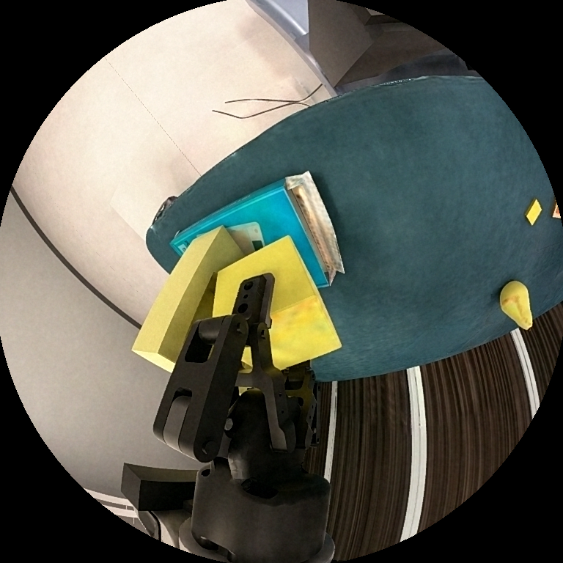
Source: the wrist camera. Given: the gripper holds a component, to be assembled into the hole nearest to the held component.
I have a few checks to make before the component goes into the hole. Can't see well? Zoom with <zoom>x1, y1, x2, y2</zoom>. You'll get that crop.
<zoom>120, 190, 360, 430</zoom>
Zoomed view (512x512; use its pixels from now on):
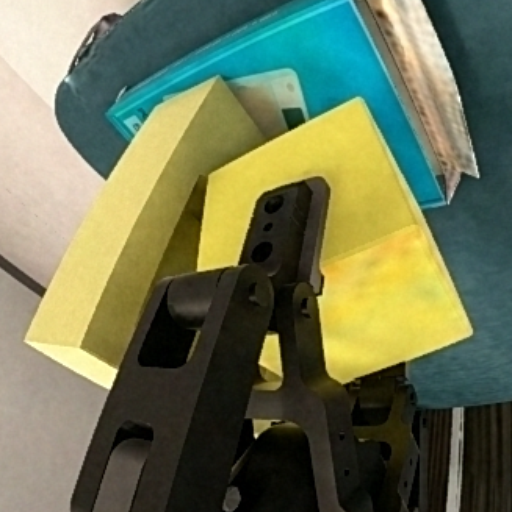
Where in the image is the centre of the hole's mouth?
(227, 292)
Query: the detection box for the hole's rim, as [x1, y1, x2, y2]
[133, 171, 289, 401]
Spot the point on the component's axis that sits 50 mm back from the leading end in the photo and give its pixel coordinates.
(368, 237)
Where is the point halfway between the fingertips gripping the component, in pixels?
(348, 254)
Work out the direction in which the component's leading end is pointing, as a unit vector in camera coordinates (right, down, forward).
[-0.89, 0.43, 0.16]
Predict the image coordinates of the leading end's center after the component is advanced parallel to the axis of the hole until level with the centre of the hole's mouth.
(227, 291)
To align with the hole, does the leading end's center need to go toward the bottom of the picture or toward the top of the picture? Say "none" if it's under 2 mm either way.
none
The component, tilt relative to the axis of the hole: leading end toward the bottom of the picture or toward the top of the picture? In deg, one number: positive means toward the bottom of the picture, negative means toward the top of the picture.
15
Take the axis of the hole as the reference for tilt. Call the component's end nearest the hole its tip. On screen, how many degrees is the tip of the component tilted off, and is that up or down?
15°, down
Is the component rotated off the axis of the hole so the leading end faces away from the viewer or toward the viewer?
toward
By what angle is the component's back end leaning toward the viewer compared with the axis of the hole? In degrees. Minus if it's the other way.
-10
